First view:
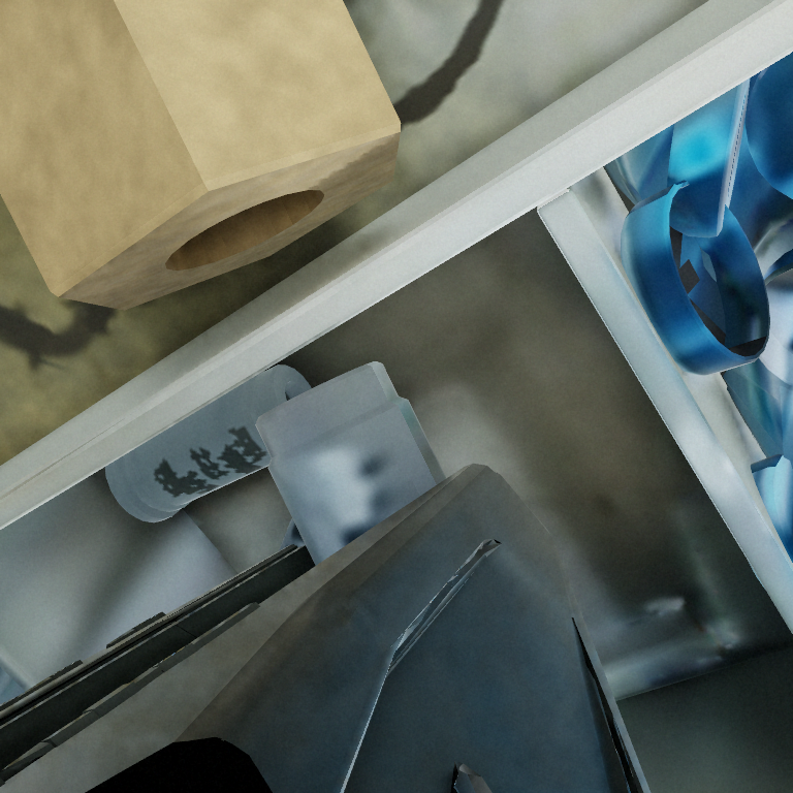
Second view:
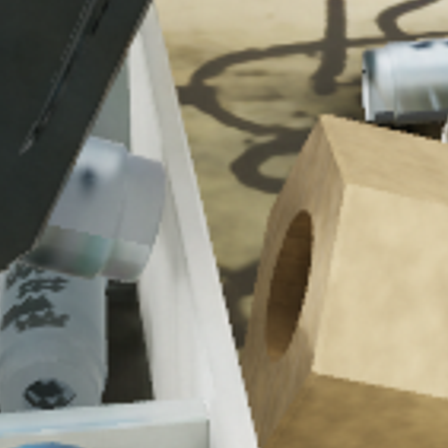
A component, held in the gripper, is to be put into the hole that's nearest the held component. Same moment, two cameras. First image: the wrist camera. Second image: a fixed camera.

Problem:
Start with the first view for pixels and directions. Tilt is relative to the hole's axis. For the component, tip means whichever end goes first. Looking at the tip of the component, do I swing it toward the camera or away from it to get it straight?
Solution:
Toward

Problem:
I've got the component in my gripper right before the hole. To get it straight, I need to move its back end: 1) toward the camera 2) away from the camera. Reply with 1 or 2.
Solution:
2

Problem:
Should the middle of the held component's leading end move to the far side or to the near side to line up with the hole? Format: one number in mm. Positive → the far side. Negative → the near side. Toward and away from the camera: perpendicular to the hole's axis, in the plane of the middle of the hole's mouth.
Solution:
+4.9

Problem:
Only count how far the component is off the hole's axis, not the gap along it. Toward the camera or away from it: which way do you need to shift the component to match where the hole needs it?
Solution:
Away
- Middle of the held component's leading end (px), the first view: (317, 389)
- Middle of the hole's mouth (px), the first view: (246, 231)
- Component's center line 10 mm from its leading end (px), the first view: (370, 499)
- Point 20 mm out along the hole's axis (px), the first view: (347, 436)
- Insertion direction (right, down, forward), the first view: [-0.44, -0.90, -0.06]
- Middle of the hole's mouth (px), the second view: (288, 285)
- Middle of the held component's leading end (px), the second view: (148, 222)
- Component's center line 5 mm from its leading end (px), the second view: (95, 209)
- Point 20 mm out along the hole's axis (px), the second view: (83, 243)
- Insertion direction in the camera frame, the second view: [0.93, 0.20, 0.30]
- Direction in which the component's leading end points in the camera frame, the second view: [0.91, 0.23, 0.35]
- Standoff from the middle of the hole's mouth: 15.1 mm
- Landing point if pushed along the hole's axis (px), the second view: (304, 256)
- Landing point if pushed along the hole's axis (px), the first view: (234, 223)

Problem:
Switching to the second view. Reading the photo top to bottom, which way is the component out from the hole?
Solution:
Toward the top

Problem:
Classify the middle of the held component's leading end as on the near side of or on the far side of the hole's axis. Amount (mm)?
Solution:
3.9 mm to the near side

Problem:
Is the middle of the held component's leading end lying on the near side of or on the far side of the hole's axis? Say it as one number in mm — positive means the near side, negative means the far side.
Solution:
+3.9
